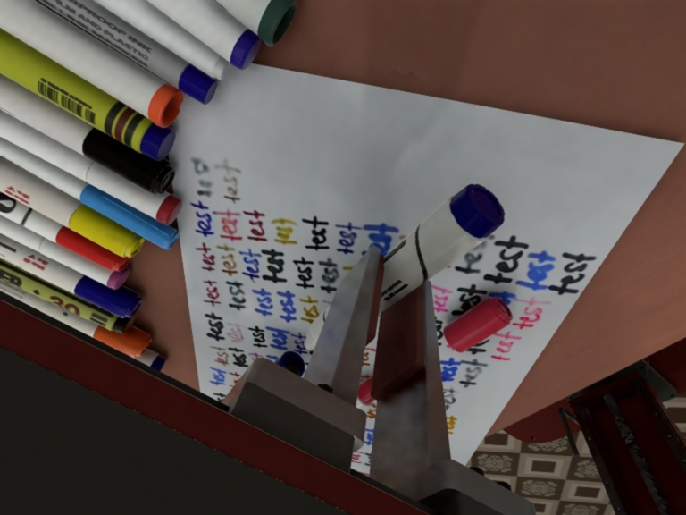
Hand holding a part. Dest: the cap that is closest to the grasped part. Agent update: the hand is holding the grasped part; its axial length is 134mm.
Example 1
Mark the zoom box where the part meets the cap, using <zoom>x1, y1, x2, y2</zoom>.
<zoom>260, 320, 360, 420</zoom>
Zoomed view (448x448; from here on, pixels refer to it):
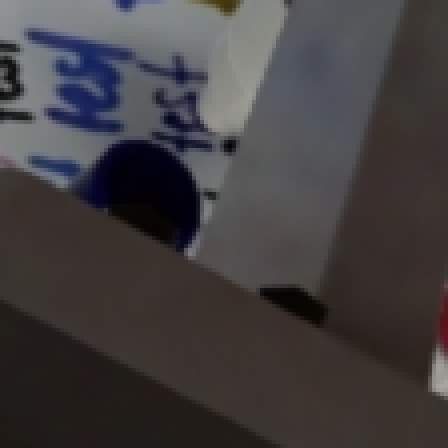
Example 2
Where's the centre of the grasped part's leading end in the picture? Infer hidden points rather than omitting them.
x=199, y=126
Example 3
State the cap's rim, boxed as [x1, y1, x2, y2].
[105, 146, 195, 246]
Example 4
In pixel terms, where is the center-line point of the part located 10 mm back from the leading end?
x=231, y=100
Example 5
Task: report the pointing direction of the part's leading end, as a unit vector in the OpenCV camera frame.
[-0.46, 0.48, 0.75]
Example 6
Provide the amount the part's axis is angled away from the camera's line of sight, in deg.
28.3
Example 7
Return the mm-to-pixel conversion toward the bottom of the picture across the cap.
7.9
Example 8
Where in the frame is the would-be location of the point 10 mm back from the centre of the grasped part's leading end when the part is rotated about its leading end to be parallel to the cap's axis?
x=246, y=88
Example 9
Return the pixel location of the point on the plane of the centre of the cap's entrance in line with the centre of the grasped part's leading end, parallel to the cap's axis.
x=128, y=183
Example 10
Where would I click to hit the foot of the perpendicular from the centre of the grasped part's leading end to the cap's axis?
x=223, y=138
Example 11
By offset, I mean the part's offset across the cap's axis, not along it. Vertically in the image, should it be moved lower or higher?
Lower
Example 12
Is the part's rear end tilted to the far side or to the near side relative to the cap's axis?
near side
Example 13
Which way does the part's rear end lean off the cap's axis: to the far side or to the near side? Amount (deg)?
15.9 deg to the near side
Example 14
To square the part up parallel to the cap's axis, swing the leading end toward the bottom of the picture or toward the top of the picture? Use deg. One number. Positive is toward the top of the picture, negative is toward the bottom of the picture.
-0.4
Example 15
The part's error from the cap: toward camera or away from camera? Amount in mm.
Toward camera, 1.9 mm.
